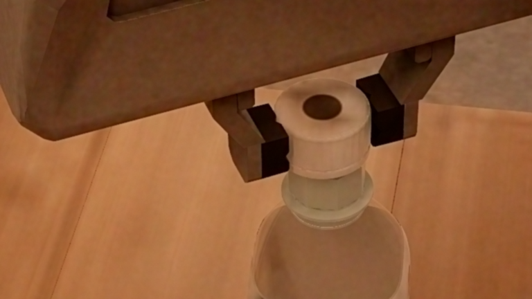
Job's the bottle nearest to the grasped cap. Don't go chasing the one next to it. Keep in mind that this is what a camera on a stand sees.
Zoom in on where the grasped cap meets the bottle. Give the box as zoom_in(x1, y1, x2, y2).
zoom_in(240, 60, 420, 240)
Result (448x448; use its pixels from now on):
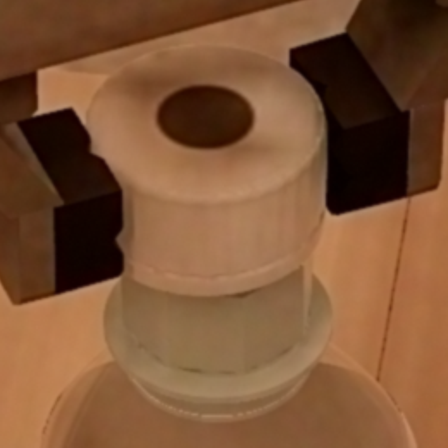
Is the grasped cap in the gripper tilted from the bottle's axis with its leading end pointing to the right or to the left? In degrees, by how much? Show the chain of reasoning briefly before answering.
Leading end at (205, 217)
10 mm back along its center line: (205, 160)
If it were straight, that would be at (204, 160)
The difference has a component of 1.2 px to the right
At about 7.67 px/mm, that's 1.2 / 7.67 = 0.2 mm
Its upper end leans asin(0.2 / 10) = 1° that way, so its leading end points to the left
=> 1 degree left
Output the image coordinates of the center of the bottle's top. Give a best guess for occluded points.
(216, 231)
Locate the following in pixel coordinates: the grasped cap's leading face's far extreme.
(204, 139)
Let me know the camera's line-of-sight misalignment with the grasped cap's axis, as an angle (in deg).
48
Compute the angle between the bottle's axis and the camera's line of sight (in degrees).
47
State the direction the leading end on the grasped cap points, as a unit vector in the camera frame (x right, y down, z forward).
[0.02, 0.74, 0.67]
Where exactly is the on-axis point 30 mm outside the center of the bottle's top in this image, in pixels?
(212, 59)
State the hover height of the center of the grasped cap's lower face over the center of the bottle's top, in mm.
3.3
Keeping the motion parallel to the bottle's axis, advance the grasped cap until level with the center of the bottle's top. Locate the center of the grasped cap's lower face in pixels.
(205, 235)
